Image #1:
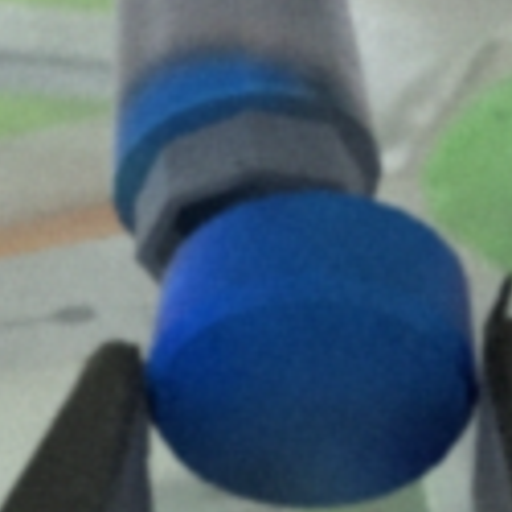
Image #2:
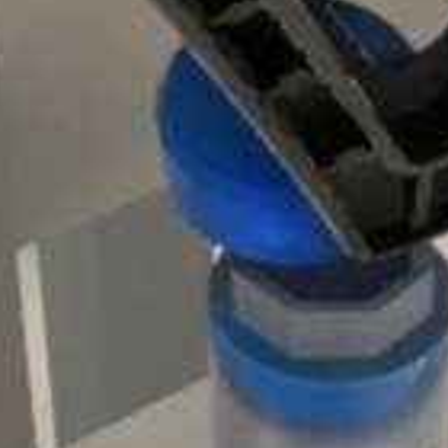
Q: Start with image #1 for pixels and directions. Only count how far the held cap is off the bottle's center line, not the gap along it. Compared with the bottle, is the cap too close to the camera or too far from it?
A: Too close
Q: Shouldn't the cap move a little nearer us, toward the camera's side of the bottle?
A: No
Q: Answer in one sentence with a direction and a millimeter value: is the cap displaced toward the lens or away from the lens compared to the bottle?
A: It is displaced 1.5 mm toward the lens.
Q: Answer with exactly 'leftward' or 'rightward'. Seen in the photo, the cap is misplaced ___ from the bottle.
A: rightward
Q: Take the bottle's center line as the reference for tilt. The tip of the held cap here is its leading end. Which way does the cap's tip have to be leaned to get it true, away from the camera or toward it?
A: Toward
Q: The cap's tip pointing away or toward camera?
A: away
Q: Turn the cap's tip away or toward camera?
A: toward
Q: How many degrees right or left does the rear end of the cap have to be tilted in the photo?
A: 8° right.
